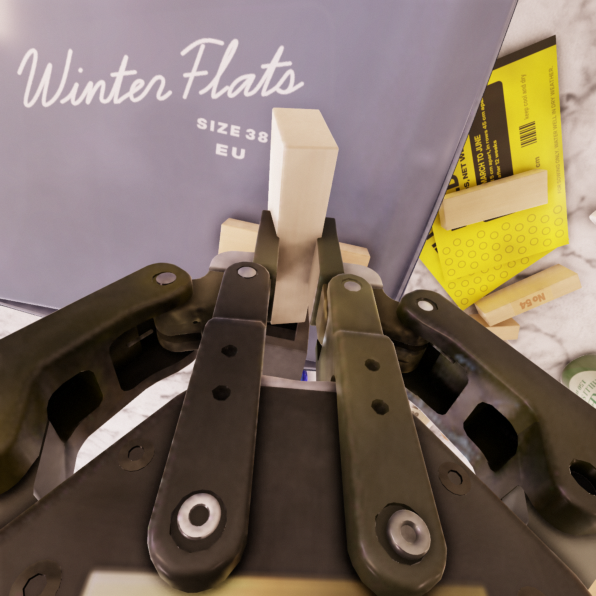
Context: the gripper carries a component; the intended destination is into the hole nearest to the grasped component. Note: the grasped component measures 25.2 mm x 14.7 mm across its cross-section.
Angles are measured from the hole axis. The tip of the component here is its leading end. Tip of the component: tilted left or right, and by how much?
Right by 3°

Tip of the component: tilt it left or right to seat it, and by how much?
Left by 3°

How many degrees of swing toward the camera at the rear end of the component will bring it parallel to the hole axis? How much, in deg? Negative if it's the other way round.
-23

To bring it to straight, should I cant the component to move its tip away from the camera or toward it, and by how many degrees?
Tip toward the camera, 23°

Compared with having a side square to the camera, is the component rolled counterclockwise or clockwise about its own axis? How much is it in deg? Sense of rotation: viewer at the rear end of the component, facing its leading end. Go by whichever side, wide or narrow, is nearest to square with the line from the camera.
Counterclockwise, 13°

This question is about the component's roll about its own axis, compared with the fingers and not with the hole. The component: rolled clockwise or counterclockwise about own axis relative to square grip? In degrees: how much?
Counterclockwise, 11°

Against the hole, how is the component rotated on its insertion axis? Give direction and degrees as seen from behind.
Anticlockwise 17°

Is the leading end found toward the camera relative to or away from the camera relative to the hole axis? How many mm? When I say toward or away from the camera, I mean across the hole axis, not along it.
Away, 6 mm

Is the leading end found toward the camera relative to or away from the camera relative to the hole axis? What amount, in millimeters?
Away, 6 mm
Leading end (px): [283, 301]
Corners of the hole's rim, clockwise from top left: [267, 305], [300, 312], [295, 341], [258, 333]
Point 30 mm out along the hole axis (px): [293, 257]
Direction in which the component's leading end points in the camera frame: [-0.10, 0.66, 0.75]
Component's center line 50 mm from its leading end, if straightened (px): [306, 185]
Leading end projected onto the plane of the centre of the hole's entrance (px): [281, 315]
